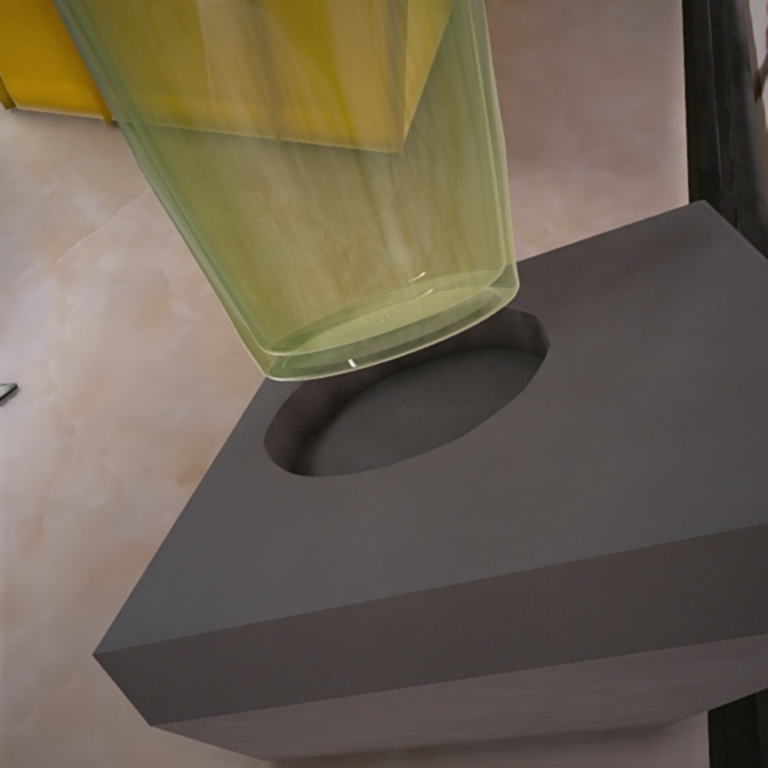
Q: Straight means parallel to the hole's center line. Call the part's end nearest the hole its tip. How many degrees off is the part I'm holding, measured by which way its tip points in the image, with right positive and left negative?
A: -5°

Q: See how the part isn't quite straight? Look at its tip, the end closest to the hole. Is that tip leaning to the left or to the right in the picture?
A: Left

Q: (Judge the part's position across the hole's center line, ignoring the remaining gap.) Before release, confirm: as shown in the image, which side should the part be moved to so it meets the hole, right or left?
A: Left

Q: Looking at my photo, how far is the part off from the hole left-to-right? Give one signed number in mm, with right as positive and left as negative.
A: +2 mm

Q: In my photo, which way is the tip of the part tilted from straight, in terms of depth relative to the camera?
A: Toward the camera

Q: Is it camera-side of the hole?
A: No.

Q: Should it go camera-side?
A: Yes.
